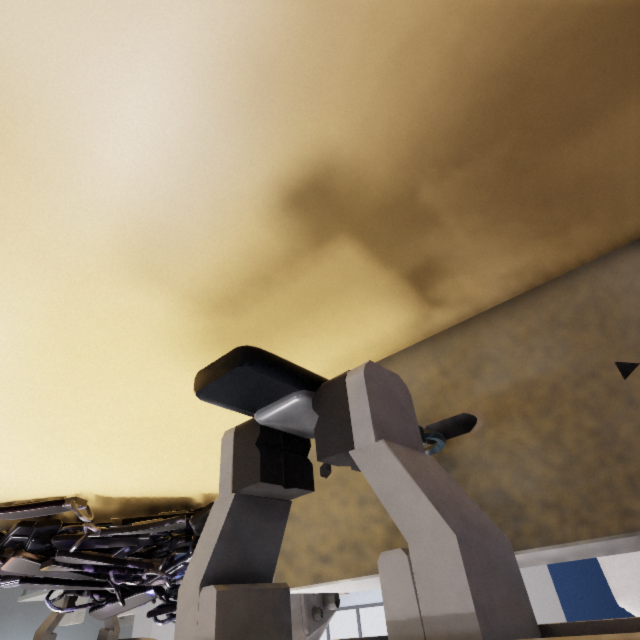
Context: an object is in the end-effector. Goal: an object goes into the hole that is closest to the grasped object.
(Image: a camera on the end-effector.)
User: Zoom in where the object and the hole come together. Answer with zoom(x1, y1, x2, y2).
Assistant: zoom(350, 410, 500, 560)
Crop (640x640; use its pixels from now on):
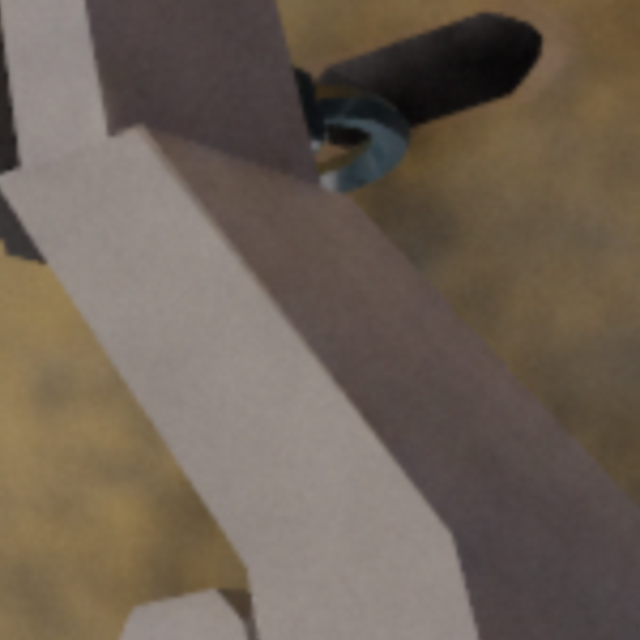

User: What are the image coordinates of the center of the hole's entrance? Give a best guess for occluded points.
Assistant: (415, 80)

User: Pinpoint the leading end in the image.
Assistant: (341, 181)

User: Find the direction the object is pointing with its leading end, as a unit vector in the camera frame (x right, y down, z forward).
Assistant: [0.65, 0.39, 0.65]

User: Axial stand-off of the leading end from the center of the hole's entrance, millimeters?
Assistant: 2.3 mm

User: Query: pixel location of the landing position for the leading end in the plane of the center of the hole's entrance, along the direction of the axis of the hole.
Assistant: (355, 187)

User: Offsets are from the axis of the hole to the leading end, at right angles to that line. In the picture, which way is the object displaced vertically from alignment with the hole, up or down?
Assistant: Down

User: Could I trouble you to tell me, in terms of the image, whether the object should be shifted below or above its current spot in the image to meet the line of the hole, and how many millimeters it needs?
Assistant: Above, 9.7 mm

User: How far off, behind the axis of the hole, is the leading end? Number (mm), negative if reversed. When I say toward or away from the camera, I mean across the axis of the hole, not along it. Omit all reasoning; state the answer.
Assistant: 1.2

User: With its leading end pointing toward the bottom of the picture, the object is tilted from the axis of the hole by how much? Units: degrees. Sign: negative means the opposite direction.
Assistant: -1.0
